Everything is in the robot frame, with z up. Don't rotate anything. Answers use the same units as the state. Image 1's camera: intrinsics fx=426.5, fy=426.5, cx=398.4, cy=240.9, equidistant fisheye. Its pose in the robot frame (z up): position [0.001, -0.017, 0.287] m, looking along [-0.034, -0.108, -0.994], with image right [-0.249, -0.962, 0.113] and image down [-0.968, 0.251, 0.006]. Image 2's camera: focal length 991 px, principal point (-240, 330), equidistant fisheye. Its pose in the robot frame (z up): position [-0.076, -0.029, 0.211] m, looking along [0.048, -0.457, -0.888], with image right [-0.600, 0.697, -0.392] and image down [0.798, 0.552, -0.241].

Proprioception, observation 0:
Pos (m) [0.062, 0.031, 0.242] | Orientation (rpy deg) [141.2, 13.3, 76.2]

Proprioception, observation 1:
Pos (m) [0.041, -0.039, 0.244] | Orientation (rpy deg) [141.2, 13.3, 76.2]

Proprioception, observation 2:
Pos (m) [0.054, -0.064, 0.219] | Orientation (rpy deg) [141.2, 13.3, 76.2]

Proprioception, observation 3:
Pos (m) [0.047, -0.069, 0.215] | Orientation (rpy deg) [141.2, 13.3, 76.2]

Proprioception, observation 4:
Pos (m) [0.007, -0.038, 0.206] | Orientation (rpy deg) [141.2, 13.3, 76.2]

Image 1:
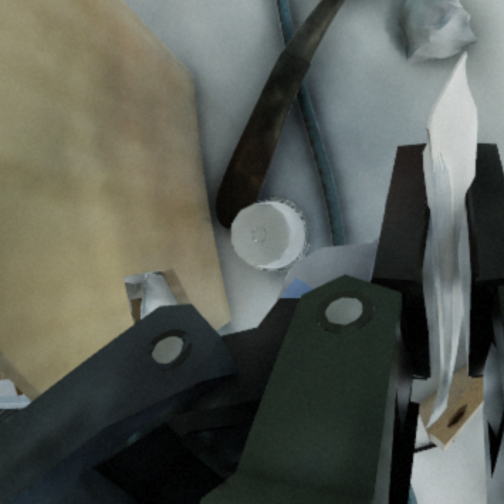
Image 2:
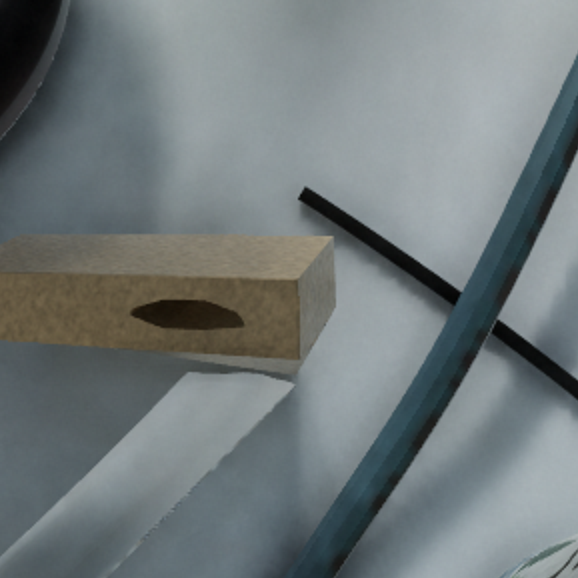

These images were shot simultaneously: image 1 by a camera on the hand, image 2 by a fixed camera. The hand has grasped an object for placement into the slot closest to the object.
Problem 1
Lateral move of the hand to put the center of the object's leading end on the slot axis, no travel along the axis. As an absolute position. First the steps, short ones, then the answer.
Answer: Now at [0.007, -0.038, 0.206]
Move by [-0.001, -0.012, 0.001]
x: 0.007 - 0.001 = 0.006
y: -0.038 - 0.012 = -0.050
z: 0.206 + 0.001 = 0.207
So: [0.006, -0.050, 0.207]
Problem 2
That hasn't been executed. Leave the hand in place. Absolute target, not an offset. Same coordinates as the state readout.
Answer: [0.007, -0.038, 0.206]
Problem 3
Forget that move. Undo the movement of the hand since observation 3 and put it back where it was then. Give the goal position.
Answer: [0.047, -0.069, 0.215]
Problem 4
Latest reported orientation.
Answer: [141.2, 13.3, 76.2]
